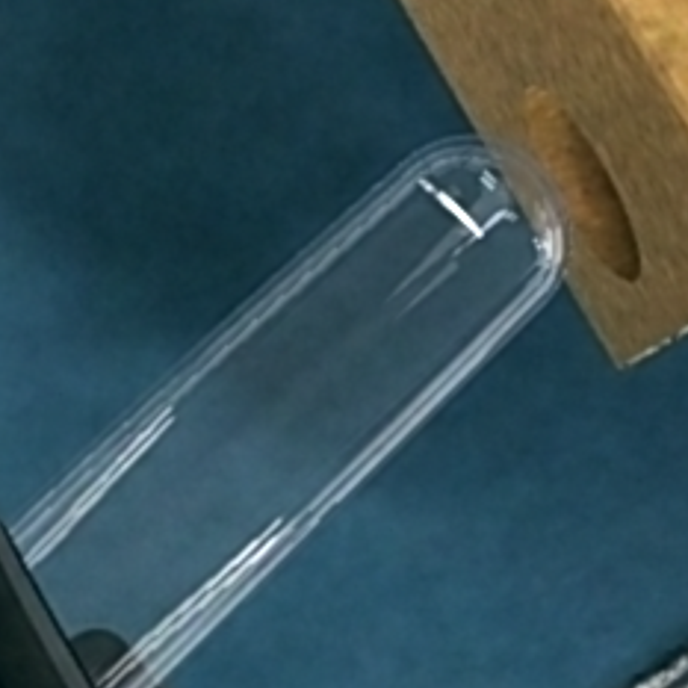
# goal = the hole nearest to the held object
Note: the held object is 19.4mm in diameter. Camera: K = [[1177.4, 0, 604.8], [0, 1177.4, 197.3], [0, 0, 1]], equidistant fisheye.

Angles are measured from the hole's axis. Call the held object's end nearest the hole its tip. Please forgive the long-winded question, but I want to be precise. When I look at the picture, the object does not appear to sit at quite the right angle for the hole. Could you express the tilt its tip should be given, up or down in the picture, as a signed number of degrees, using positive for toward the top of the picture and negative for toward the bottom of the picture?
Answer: -13°

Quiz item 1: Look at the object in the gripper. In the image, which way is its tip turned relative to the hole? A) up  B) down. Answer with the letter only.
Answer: A

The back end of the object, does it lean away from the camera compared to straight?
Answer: No

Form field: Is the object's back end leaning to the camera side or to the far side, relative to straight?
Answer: The back end leans 14° to the camera side.

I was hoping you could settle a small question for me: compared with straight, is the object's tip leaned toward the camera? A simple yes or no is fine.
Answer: No

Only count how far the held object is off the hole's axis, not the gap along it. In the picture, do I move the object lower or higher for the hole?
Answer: Move it lower in the picture.

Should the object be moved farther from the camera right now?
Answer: No
